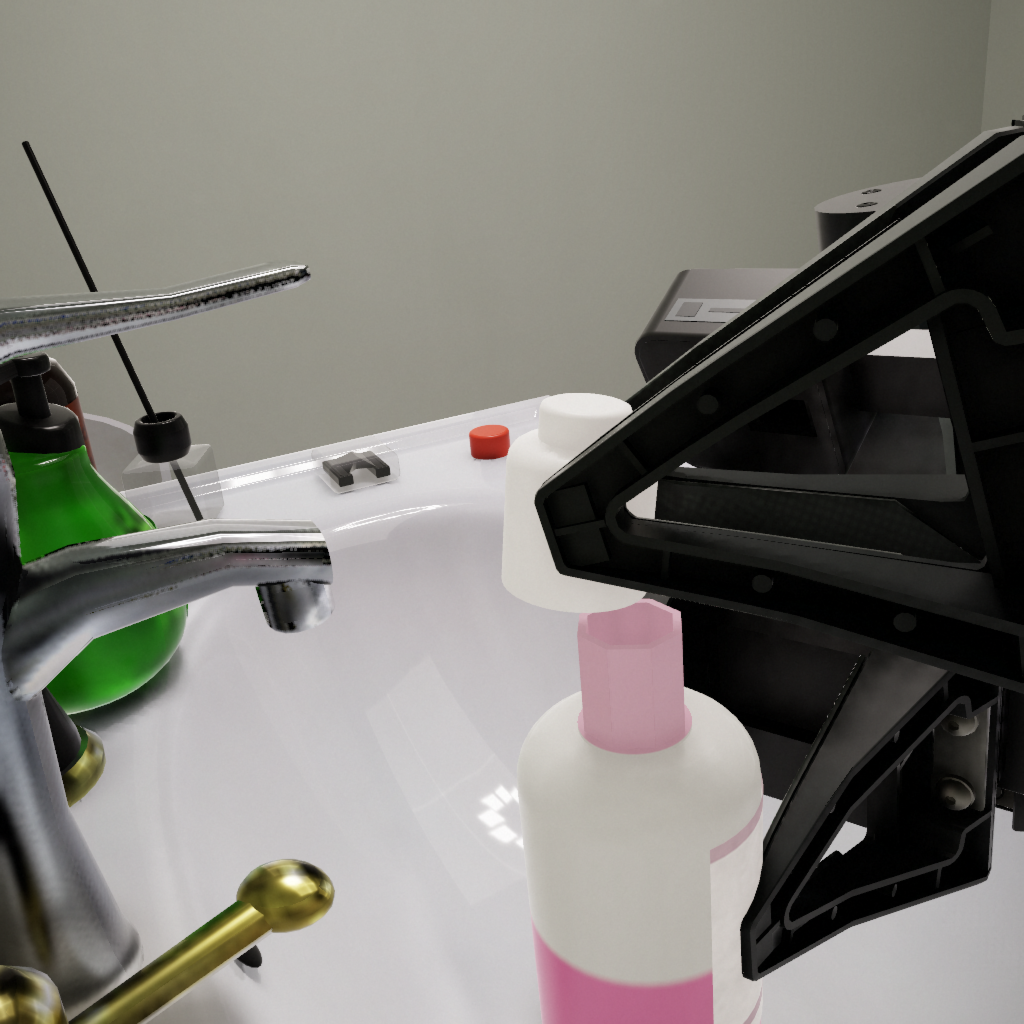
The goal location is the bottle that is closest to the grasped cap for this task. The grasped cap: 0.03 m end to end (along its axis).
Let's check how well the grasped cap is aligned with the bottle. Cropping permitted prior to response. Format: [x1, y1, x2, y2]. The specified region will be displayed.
[370, 330, 810, 770]
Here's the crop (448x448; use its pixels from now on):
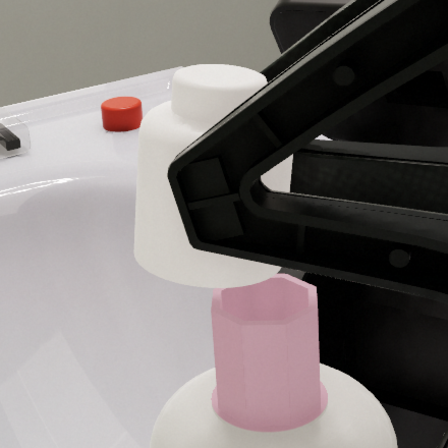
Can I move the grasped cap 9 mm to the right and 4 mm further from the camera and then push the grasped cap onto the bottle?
No. Tilt the grasped cap's tail end 7 degrees to the left and 3 degrees nearer to the camera, pivoting on its leading end. Then make that move, and push it straight on.
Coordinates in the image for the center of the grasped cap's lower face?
[208, 255]
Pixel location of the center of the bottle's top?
[264, 298]
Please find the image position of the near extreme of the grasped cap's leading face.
[208, 287]
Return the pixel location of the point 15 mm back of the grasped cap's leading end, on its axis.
[214, 166]
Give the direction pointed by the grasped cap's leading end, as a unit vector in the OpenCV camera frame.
[-0.04, 0.93, 0.35]
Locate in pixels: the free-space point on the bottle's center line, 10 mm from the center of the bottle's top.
[262, 244]
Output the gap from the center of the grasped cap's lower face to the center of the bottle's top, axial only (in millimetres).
11 mm
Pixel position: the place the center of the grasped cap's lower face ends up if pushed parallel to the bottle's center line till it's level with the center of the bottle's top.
[212, 313]
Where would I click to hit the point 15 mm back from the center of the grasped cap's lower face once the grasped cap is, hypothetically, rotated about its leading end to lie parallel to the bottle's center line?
[202, 167]
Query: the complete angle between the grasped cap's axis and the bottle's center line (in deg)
8 degrees
